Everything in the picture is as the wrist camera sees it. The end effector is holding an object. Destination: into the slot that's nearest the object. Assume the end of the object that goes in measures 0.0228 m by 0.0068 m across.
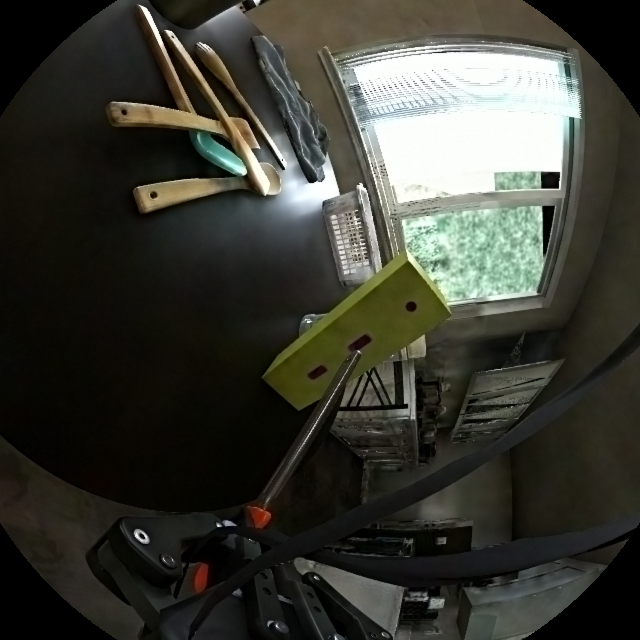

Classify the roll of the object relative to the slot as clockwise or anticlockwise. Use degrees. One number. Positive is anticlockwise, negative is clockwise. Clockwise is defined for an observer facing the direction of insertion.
3
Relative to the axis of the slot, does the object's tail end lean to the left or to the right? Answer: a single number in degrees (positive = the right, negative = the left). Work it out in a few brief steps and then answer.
Leading end at [355, 353]
50 mm back along its center line: [335, 386]
If it were straight, that would be at [345, 385]
The difference has a component of 9.6 px to the left
At about 1.16 px/mm, that's 9.6 / 1.16 = 8.3 mm
Its tail end leans asin(8.3 / 50) = 10° that way, so its leading end points to the right
Answer: -10
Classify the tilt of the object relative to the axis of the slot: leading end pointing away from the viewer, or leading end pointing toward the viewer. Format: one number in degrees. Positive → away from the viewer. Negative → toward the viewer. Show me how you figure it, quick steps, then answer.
If it were straight, the object would be seen about 35° from end-on
It's seen about 42° from end-on
Its tail end leans 42 - 35 = 7° away from the viewer, so its leading end points toward the viewer
Answer: -7
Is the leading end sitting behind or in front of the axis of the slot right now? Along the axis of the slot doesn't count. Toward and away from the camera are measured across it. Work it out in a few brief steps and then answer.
Leading end at [355, 353], slot at [359, 343]
Gap along the axis ≈ 9.3 mm
Pushed straight in, it lands at [356, 348]
Its miss has a component of 5.7 px away from the viewer
Scale that way ≈ 0.81 px/mm
Offset = 5.7 / 0.81 = 7.0 mm
Answer: Behind
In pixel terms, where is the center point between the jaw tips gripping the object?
[246, 522]
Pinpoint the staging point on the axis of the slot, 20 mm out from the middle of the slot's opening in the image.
[356, 354]
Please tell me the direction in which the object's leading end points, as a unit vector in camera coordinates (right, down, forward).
[0.43, -0.48, 0.76]
